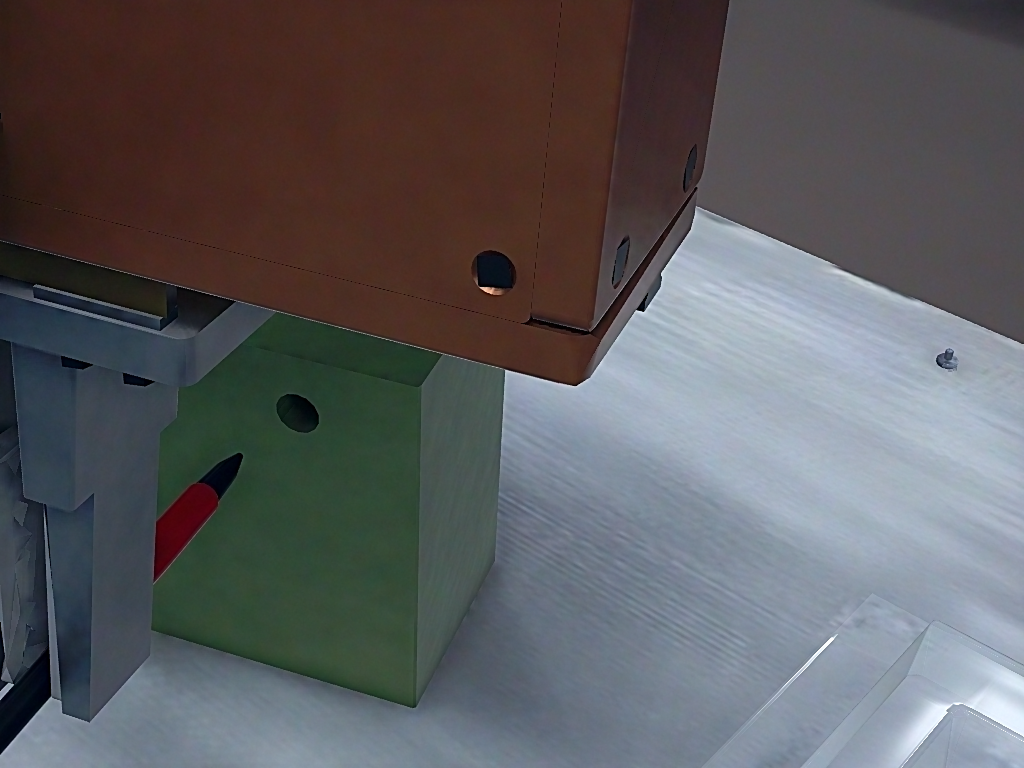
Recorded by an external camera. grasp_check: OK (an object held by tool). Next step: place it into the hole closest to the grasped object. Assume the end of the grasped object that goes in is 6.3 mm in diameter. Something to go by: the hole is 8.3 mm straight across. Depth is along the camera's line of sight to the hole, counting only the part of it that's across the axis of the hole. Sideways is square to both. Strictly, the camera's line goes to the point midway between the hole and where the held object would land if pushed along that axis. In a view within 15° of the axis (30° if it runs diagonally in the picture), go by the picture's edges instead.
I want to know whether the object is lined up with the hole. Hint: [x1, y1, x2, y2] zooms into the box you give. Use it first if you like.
[100, 350, 380, 630]
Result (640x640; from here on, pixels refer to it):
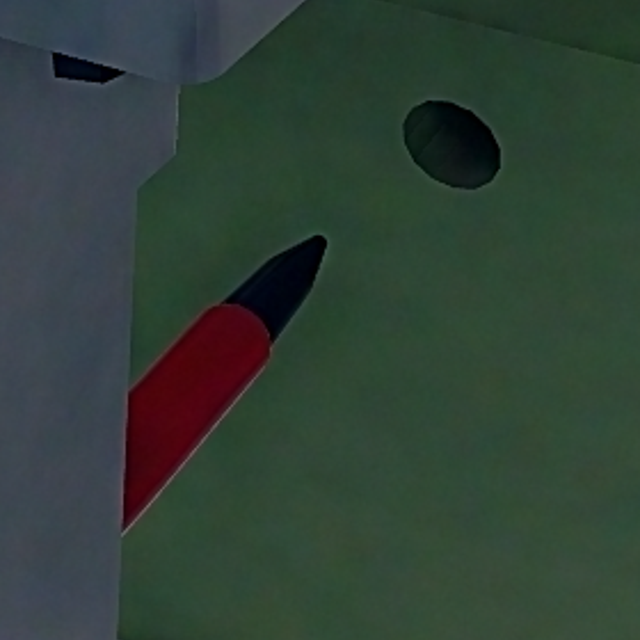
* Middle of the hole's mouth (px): [451, 145]
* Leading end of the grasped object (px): [320, 241]
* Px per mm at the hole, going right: 13.0
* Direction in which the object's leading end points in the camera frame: [0.35, -0.51, 0.79]
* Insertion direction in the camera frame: [0.33, -0.54, 0.77]
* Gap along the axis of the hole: 14.3 mm
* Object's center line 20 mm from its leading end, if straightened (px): [189, 405]
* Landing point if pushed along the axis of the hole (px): [404, 135]
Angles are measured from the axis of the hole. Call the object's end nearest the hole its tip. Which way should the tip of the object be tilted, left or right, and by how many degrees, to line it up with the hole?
Left, 2 degrees
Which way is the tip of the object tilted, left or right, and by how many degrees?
Right, 2 degrees
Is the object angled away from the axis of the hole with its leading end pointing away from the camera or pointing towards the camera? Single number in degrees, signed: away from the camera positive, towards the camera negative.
+1
